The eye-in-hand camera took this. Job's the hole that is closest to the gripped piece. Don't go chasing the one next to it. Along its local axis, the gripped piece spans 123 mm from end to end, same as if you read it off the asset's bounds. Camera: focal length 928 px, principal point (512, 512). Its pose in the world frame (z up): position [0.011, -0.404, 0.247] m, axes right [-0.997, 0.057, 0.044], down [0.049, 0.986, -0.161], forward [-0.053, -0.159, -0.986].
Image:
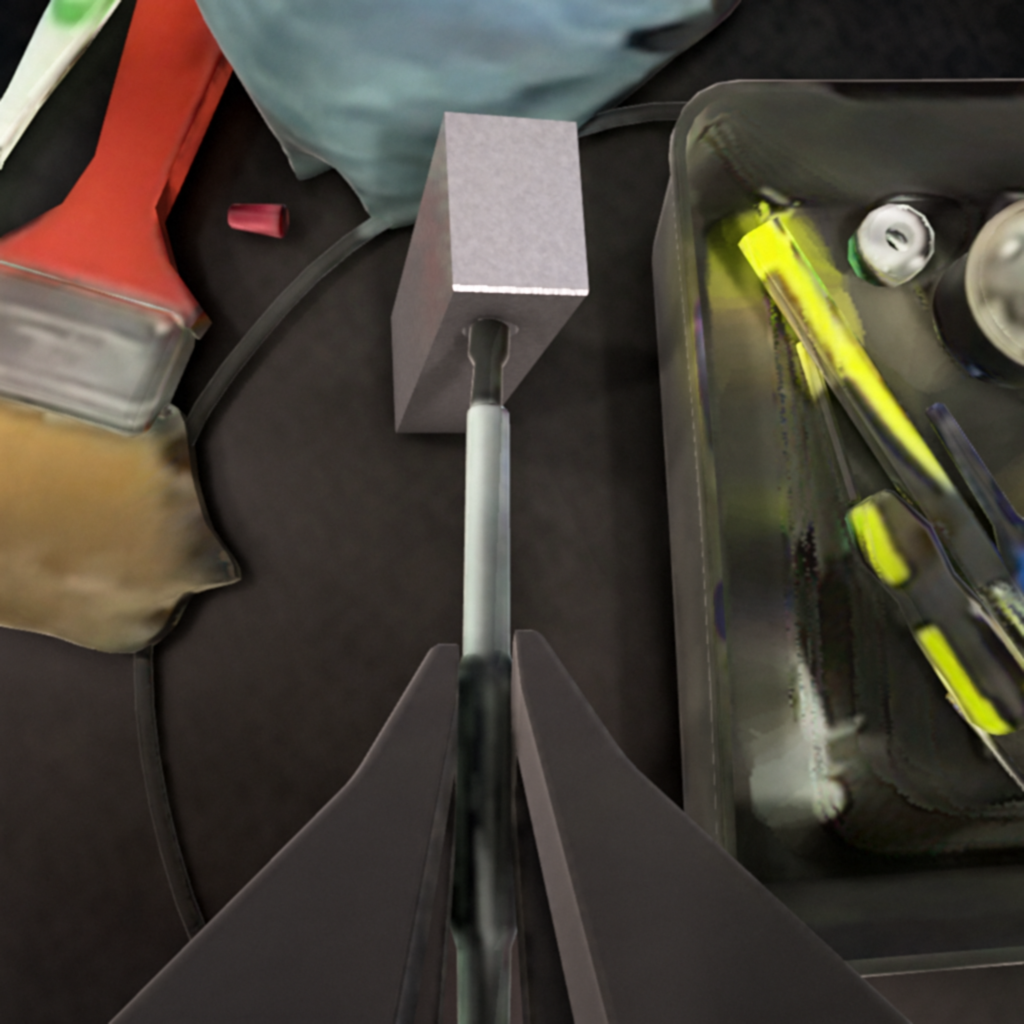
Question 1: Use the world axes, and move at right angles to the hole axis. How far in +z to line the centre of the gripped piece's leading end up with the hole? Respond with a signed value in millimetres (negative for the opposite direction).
-4
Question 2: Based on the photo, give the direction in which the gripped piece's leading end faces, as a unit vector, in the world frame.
[-0.06, -0.98, -0.20]
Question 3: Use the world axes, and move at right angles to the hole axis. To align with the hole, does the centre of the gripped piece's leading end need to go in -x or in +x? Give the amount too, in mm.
0 mm
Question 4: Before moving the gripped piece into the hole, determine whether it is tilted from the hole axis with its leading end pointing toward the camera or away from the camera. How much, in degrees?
away, 12°
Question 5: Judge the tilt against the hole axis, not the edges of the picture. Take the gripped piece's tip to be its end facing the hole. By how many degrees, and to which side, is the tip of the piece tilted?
3° to the right
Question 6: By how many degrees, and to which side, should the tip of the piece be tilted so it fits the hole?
3° to the left
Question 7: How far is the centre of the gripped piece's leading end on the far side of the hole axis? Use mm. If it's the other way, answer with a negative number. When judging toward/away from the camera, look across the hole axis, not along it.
-4
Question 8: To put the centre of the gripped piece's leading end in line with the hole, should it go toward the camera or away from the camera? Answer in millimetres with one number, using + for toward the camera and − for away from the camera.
-4
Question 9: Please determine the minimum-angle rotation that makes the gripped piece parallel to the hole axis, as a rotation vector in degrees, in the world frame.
[-12, 0, 4]
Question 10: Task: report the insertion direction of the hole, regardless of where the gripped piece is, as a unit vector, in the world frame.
[0.00, -1.00, 0.00]
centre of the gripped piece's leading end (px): (489, 326)
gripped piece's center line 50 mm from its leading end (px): (486, 660)
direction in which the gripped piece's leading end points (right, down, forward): [0.00, -0.93, 0.36]
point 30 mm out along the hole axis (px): (501, 524)
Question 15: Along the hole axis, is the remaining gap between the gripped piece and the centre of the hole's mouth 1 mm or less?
yes
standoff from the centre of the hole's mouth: 1 mm
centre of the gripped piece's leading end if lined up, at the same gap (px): (490, 336)
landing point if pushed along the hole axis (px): (489, 320)
